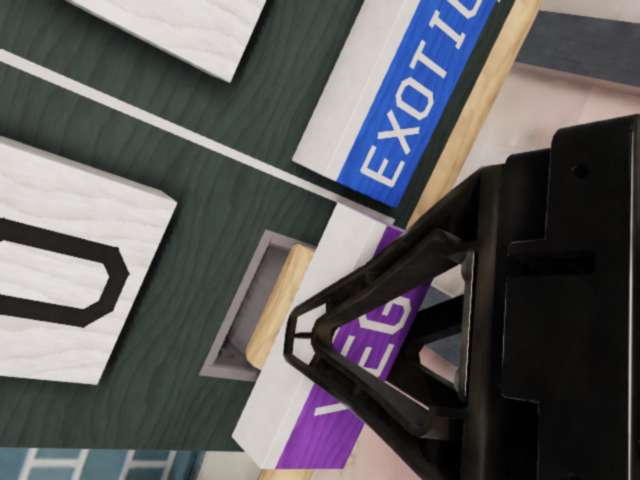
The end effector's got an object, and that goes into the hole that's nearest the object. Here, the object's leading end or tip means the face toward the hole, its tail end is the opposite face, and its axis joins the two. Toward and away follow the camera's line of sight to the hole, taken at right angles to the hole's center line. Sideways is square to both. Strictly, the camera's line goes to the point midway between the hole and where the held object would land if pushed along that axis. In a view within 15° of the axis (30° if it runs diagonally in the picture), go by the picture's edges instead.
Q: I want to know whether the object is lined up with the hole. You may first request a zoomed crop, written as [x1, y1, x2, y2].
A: [150, 210, 410, 470]
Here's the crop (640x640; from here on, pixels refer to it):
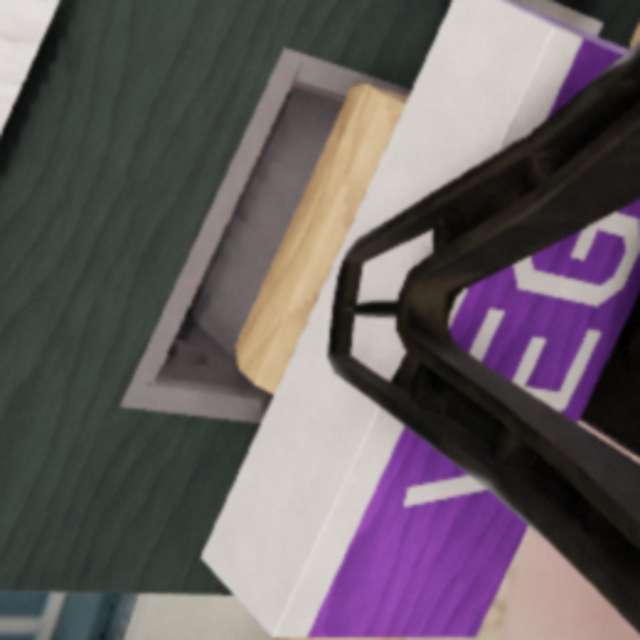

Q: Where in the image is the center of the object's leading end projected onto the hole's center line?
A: [293, 255]

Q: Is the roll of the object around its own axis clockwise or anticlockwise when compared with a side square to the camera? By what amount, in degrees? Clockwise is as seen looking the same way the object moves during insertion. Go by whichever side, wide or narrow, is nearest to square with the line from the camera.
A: 17° anticlockwise

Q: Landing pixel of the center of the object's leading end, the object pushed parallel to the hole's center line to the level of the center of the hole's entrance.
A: [325, 219]

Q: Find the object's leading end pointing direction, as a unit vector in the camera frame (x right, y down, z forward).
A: [-0.60, -0.35, 0.72]

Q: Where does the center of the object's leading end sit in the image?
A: [335, 227]

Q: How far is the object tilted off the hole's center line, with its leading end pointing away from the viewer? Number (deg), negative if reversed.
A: 1

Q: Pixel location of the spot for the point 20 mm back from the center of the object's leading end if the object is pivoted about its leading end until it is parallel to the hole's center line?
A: [428, 297]

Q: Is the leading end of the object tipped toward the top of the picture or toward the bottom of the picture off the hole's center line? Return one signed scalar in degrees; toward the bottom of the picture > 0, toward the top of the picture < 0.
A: 1

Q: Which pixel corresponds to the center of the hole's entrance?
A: [283, 247]

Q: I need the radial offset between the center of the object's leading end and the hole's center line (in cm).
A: 0.69
